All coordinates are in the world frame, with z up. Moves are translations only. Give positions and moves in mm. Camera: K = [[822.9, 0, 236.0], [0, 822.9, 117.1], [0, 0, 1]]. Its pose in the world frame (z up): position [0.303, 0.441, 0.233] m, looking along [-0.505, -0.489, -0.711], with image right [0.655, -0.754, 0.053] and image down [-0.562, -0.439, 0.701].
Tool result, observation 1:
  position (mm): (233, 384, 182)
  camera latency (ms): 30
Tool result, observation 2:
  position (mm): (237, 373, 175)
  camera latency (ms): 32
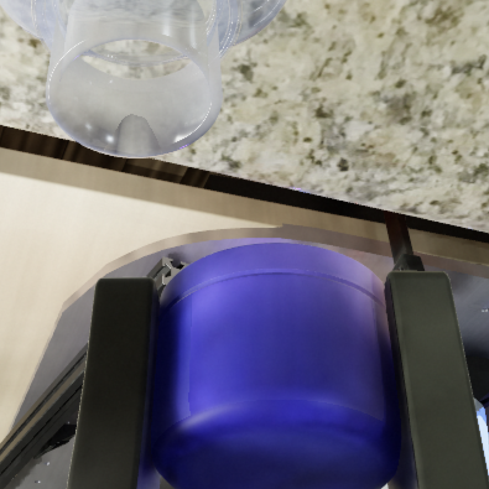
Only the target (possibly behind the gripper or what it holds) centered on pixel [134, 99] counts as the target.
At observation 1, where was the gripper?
(233, 384, 182)
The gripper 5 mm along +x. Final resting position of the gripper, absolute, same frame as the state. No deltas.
(242, 373, 175)
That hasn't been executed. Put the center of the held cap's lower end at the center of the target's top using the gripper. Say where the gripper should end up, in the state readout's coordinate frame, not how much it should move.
(236, 396, 148)
